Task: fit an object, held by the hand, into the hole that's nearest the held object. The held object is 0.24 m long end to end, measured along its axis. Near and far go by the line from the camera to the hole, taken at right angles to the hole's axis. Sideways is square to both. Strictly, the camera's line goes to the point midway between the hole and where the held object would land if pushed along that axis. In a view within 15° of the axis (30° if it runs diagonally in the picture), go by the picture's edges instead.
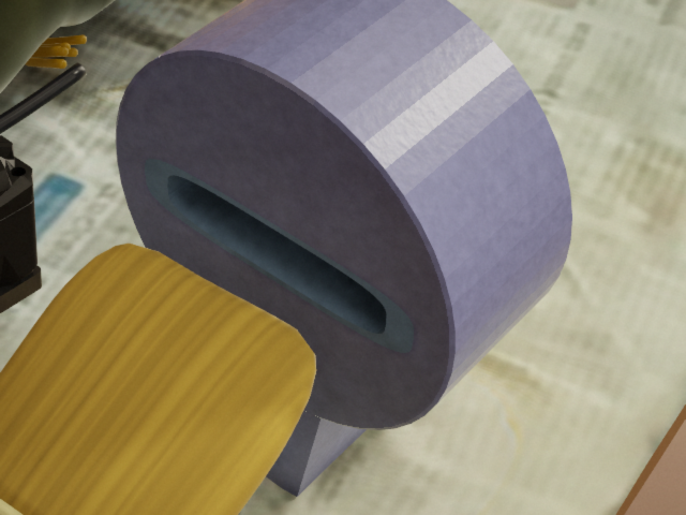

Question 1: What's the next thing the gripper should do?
Tilt the object's back end 14° up in the image and 16° closer to the camera, pivoting on its leading end. Then guide it straight in.
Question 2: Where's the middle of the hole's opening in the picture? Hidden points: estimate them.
(272, 252)
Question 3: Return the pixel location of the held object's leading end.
(226, 289)
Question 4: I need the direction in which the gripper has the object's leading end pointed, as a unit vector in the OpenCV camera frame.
[0.56, -0.77, 0.29]
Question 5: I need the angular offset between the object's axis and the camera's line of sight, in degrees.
77
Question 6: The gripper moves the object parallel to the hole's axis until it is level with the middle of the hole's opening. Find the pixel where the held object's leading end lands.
(272, 252)
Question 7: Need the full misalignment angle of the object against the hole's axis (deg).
21
